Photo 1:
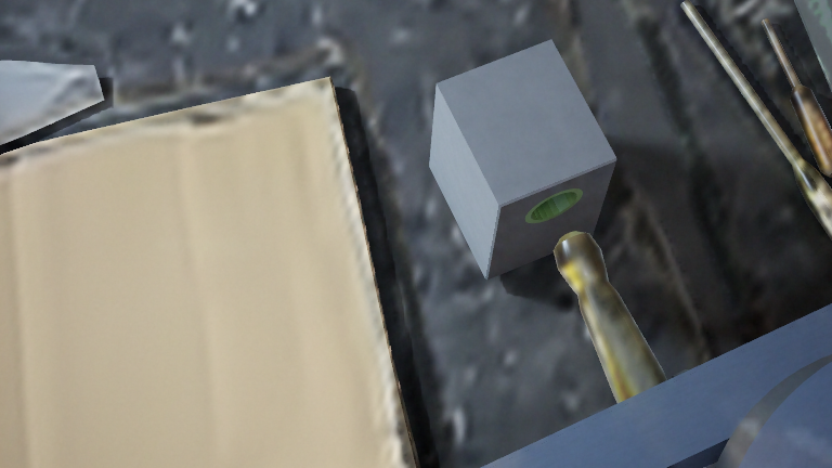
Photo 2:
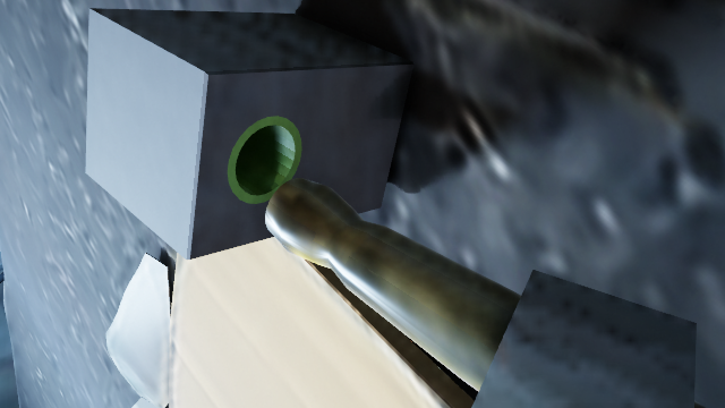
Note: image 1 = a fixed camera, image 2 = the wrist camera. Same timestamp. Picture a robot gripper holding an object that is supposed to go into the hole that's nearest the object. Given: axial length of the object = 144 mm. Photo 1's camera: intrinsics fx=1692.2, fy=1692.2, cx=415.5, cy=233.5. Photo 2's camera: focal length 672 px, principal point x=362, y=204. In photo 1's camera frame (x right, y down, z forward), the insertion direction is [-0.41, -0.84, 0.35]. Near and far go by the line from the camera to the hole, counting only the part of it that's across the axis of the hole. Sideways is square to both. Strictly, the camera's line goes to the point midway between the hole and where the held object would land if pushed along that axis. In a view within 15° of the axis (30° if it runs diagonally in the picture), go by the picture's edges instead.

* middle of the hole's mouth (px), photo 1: x=553, y=206
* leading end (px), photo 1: x=568, y=235
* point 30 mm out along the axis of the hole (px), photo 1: x=610, y=313
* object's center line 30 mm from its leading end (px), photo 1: x=621, y=350
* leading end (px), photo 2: x=280, y=200
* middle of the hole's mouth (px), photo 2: x=266, y=160
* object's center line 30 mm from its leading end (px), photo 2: x=439, y=306
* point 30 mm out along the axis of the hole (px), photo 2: x=402, y=246
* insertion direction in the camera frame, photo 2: [-0.70, -0.42, 0.58]
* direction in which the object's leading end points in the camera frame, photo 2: [-0.73, -0.44, 0.52]
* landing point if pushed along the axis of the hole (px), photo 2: x=240, y=174
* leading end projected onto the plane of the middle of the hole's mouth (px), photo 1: x=550, y=200
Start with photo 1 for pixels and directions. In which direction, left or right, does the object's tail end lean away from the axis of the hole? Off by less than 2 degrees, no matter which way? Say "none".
left
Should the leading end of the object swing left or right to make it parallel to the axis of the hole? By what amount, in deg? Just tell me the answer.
left, 3 degrees
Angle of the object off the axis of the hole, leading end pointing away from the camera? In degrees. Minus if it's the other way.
-3
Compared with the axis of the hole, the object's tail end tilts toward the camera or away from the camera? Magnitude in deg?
away, 3 degrees
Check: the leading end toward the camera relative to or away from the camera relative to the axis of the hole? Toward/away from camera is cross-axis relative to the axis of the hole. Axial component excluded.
toward
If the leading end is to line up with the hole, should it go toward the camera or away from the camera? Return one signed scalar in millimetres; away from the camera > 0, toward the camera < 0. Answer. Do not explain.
5
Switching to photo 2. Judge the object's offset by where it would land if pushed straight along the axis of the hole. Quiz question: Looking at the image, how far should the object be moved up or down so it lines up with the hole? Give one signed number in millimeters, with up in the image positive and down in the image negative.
+4 mm
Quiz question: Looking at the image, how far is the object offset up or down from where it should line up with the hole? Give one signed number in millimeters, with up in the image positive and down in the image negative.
-4 mm
